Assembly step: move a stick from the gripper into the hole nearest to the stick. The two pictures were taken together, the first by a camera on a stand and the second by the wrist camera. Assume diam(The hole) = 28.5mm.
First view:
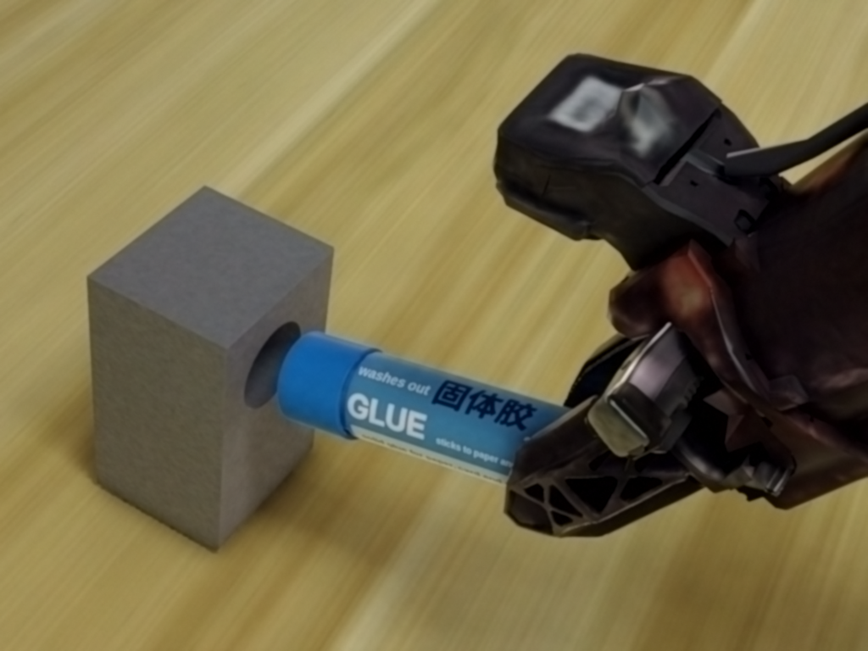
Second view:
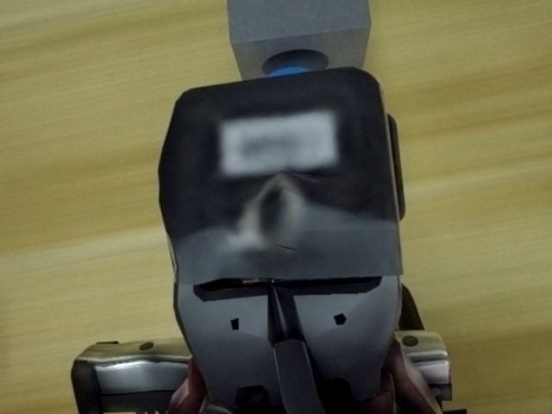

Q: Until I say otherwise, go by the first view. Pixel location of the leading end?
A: (304, 375)
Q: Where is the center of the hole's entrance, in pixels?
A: (273, 365)
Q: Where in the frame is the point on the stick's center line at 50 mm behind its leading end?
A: (456, 423)
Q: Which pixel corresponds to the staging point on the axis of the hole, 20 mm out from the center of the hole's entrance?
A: (330, 395)
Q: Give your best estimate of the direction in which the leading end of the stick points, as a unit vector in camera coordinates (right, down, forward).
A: [-0.85, -0.24, 0.46]
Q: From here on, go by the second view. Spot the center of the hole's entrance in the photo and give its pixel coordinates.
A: (295, 65)
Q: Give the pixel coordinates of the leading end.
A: (292, 87)
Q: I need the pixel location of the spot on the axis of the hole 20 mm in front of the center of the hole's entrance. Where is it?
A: (300, 110)
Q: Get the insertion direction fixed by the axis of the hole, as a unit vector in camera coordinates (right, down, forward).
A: [-0.09, -0.98, 0.20]
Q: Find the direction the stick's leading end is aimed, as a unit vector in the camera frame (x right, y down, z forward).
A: [-0.05, -0.90, 0.44]
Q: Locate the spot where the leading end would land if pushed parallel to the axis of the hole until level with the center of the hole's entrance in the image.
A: (289, 60)
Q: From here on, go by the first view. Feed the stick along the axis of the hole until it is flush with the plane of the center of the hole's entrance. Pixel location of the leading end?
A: (269, 357)
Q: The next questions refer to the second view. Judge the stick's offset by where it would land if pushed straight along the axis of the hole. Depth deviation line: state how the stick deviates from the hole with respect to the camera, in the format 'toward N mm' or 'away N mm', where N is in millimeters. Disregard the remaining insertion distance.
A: toward 5.2 mm
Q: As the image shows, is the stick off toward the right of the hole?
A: No
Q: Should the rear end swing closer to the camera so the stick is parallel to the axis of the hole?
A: No
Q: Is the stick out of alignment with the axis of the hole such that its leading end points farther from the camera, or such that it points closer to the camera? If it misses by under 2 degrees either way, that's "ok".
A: Farther
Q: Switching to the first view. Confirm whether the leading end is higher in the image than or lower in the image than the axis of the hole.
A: Higher
